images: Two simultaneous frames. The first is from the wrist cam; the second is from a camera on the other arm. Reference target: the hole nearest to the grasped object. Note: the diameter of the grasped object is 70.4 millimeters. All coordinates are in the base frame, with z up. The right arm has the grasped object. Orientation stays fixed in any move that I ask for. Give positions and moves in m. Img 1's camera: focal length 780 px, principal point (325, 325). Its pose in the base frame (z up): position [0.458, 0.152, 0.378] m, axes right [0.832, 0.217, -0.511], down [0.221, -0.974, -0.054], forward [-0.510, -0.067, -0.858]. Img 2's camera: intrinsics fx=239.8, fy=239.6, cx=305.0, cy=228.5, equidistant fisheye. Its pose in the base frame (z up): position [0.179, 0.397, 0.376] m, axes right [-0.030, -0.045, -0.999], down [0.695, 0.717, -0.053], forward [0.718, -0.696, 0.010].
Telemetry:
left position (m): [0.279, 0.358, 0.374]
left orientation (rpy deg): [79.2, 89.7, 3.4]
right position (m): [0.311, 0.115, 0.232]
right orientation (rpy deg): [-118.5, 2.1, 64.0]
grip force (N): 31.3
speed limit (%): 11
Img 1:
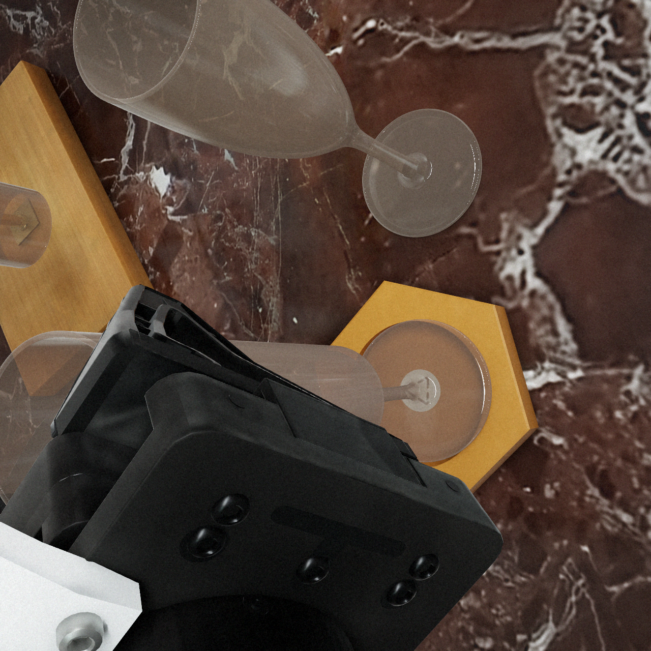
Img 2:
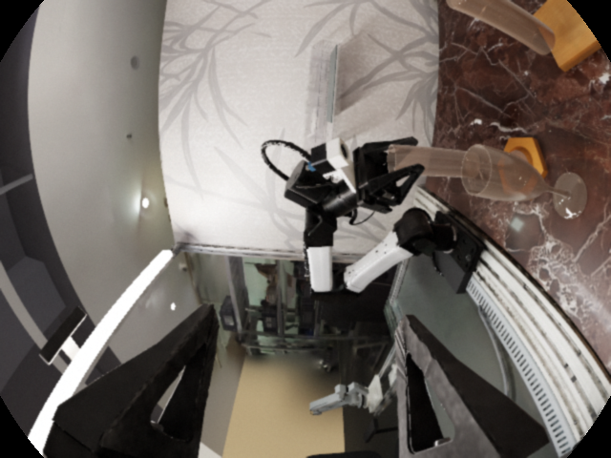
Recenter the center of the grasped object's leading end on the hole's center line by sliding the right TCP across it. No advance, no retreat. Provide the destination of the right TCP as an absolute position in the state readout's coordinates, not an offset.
[0.305, 0.111, 0.232]
